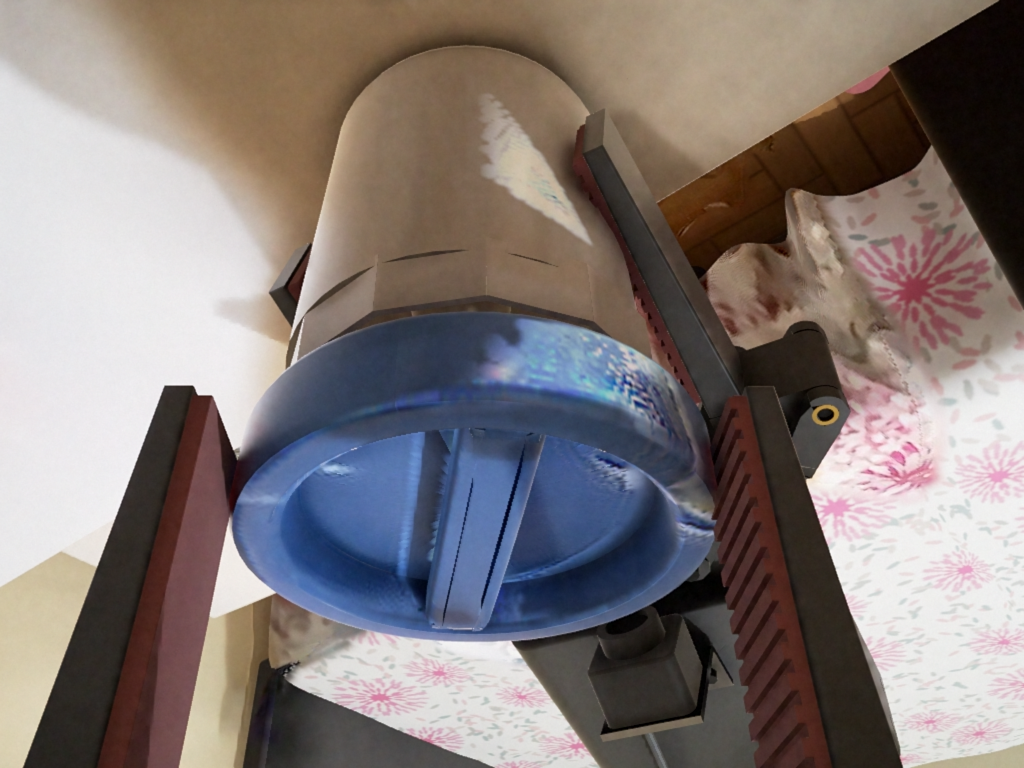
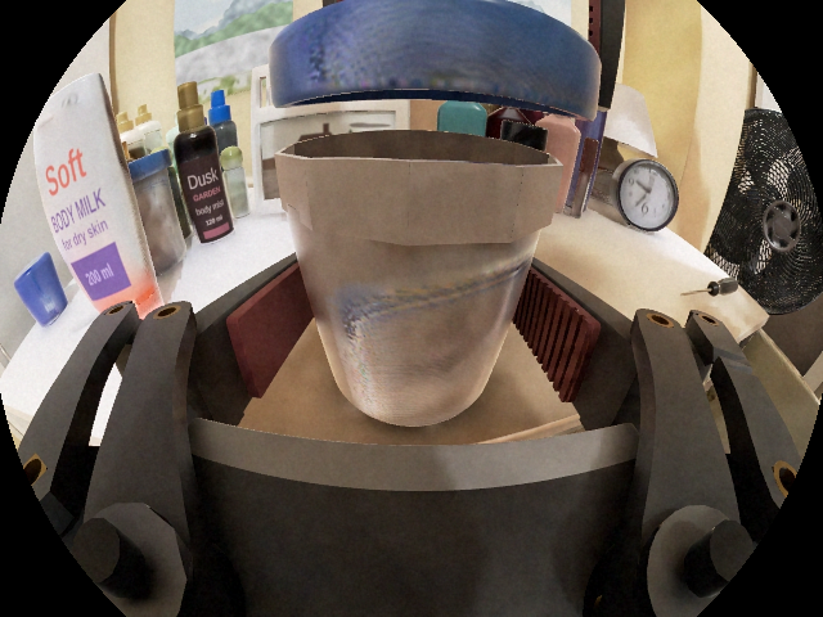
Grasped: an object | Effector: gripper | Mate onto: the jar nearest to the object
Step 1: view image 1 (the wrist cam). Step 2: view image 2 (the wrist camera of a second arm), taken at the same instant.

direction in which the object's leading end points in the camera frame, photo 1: [-0.02, -0.78, 0.63]
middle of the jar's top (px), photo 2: [419, 138]
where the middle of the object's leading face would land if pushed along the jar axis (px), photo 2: [432, 137]
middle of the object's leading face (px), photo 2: [434, 97]
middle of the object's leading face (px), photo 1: [478, 466]
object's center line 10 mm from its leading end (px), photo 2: [435, 65]
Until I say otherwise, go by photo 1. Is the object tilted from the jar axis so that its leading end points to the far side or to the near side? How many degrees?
near side, 1°
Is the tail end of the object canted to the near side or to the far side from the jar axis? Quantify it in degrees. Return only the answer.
far side, 1°
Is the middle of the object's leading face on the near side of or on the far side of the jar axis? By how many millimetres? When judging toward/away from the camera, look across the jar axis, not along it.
near side, 5.4 mm
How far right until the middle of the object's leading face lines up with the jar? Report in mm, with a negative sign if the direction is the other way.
-1.2
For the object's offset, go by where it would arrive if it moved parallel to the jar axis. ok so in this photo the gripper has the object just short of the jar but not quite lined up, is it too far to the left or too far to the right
too far to the right
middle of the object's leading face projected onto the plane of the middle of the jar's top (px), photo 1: [478, 416]
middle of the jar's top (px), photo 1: [472, 432]
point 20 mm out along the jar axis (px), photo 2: [422, 70]
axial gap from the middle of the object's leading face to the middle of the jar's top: 12.2 mm
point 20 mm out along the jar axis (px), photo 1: [471, 516]
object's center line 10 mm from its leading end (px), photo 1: [478, 511]
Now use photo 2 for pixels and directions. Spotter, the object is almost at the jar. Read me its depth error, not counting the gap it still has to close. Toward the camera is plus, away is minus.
-4.3 mm
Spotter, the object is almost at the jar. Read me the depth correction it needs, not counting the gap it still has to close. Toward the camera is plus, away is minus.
+4.3 mm
